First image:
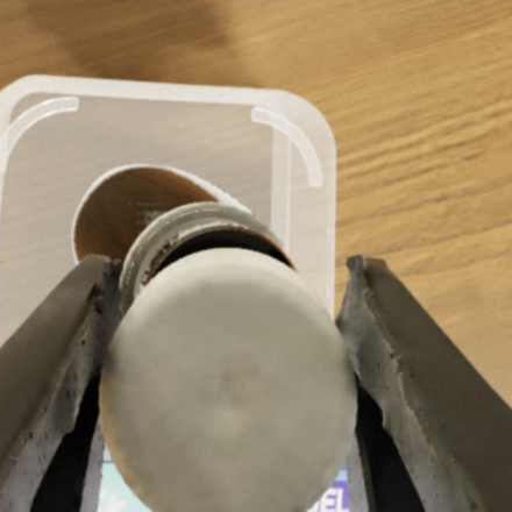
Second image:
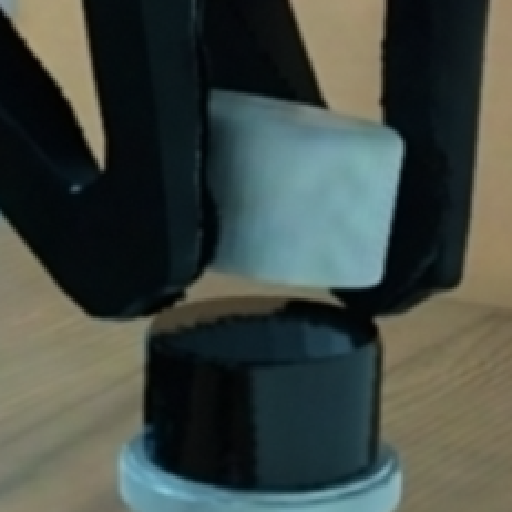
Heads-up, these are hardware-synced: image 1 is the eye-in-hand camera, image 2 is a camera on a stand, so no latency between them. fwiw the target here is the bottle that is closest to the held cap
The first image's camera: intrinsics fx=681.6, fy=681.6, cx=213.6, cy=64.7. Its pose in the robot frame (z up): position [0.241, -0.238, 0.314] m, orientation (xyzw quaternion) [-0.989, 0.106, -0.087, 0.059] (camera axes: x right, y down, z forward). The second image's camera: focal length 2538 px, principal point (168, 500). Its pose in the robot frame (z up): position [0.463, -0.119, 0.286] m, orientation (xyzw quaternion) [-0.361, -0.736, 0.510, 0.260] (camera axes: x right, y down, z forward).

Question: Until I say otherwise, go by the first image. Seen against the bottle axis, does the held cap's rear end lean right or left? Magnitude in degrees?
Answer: 10.8° left
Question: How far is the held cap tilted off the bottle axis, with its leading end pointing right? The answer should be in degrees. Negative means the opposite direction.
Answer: 10.8
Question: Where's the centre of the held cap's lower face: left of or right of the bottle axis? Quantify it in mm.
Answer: 0.6 mm left
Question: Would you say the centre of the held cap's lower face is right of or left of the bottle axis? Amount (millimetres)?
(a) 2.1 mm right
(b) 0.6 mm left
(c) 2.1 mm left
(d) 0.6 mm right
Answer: b
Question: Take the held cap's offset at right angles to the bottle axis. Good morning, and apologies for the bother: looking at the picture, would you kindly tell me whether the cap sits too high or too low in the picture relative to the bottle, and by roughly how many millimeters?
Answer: Too low, by 5.1 mm
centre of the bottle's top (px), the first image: (224, 313)
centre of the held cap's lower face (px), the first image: (228, 362)
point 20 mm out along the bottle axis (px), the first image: (254, 350)
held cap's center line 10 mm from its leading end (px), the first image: (227, 386)
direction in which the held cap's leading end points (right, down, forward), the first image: [0.03, 0.15, 0.99]
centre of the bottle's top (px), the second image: (264, 326)
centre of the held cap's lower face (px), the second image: (238, 255)
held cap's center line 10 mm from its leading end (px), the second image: (254, 160)
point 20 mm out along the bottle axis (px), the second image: (269, 136)
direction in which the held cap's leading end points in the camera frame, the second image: [-0.17, 0.96, 0.24]
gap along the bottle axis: 6.4 mm
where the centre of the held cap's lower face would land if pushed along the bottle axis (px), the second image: (236, 314)
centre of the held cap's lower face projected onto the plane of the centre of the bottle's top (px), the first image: (220, 350)
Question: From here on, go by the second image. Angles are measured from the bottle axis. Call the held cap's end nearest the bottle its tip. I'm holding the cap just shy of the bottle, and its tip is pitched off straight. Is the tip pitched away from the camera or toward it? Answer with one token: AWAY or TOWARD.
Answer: TOWARD
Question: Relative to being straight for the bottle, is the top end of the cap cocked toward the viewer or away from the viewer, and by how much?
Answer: Away from the viewer, 6.6°
